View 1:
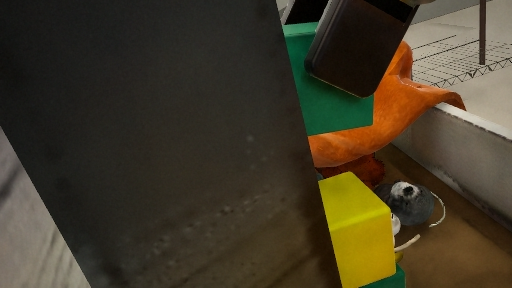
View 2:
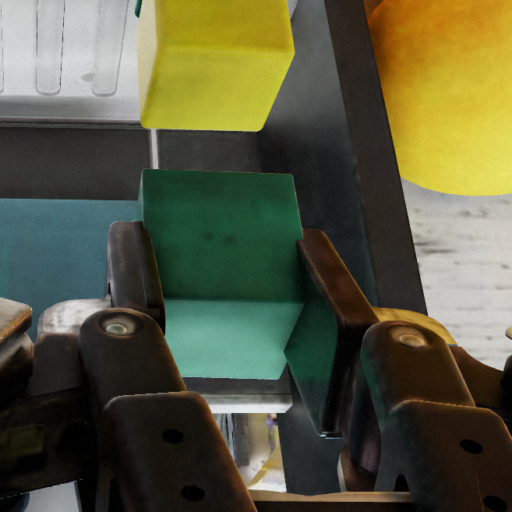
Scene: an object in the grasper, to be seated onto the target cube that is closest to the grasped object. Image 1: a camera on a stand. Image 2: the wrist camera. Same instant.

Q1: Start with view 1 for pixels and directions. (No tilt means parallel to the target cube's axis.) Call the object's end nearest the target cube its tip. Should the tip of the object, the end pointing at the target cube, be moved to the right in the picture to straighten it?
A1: Yes
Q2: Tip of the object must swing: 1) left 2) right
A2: 2
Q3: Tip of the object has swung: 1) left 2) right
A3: 1
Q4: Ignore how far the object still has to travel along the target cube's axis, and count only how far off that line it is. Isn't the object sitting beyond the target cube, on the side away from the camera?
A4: Yes
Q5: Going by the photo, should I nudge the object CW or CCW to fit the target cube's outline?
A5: Nudge it 2° CW.
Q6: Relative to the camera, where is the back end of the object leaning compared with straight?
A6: Away from the camera
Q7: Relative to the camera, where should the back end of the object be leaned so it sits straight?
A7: Toward the camera
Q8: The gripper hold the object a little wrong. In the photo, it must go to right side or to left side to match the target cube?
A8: Right side
